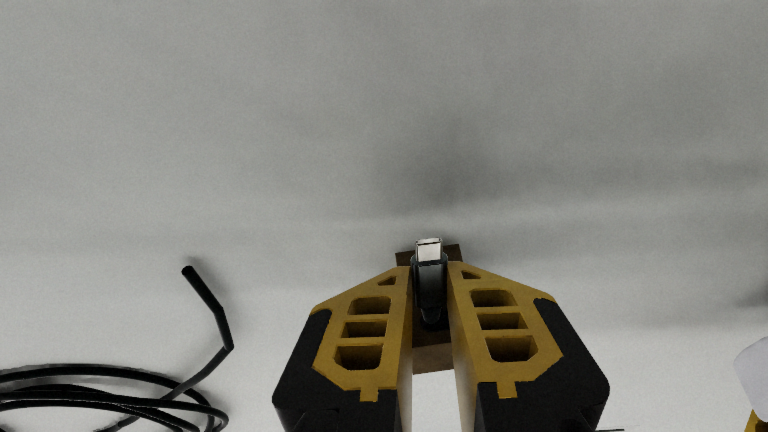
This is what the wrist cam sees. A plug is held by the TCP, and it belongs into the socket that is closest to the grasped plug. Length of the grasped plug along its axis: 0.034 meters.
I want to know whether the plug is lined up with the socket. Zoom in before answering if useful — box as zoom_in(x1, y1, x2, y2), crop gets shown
zoom_in(360, 240, 490, 370)
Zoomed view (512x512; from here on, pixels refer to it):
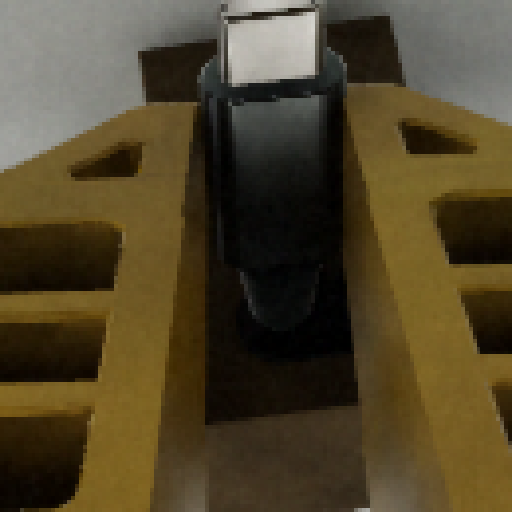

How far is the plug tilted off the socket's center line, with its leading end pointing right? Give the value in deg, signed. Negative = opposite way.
-2

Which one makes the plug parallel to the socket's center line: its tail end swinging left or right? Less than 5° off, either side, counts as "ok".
ok

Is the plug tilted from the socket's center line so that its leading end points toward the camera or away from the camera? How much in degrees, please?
16° toward

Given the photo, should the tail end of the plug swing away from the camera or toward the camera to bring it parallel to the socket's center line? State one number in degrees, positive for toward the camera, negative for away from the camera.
+16

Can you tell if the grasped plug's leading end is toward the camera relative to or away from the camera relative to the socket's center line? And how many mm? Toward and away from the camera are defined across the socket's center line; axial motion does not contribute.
0.6 mm toward

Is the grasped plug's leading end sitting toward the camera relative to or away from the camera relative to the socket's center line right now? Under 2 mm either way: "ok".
ok

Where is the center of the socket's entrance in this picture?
[316, 315]

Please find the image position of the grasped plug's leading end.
[281, 310]

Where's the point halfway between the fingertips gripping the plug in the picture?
[275, 152]

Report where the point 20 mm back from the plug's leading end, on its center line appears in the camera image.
[274, 140]

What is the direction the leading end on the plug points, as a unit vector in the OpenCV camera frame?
[0.08, 0.80, 0.60]

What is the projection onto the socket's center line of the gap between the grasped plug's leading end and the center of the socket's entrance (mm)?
2.6

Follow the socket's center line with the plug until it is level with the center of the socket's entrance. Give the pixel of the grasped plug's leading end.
[282, 323]
